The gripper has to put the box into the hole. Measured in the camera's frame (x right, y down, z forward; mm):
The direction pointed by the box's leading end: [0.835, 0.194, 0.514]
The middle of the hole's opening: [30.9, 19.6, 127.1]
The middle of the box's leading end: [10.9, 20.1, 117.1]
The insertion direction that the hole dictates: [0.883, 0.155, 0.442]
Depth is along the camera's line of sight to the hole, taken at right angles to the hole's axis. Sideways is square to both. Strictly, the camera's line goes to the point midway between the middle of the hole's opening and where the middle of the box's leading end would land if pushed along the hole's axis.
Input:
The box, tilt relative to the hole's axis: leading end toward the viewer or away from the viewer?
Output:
Away

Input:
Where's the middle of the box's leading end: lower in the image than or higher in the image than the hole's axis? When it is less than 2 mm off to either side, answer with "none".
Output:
Lower

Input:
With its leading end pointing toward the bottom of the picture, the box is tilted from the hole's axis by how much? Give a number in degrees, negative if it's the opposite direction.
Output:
2
